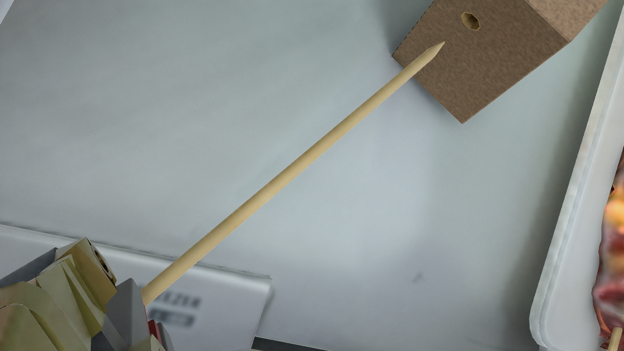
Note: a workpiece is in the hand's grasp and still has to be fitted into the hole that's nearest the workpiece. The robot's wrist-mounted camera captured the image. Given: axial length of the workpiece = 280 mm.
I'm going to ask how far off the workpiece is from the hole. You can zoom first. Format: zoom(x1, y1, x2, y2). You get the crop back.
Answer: zoom(380, 0, 500, 120)
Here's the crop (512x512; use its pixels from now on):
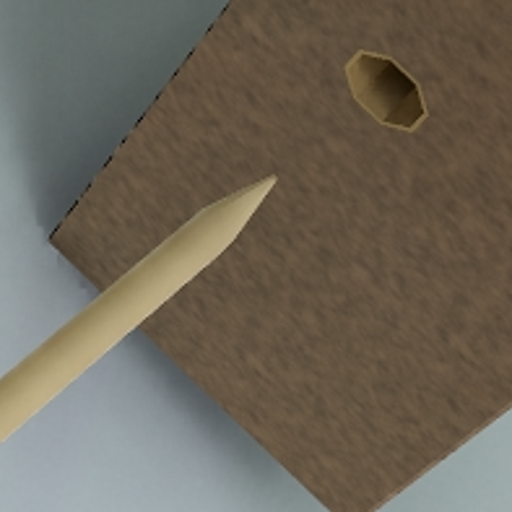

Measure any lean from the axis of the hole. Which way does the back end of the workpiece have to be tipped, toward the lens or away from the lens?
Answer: Away from the lens
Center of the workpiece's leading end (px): (274, 177)
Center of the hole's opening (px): (386, 91)
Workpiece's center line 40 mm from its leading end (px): (57, 361)
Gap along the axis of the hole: 15.0 mm
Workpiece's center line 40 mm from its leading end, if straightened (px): (3, 453)
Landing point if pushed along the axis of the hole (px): (370, 79)
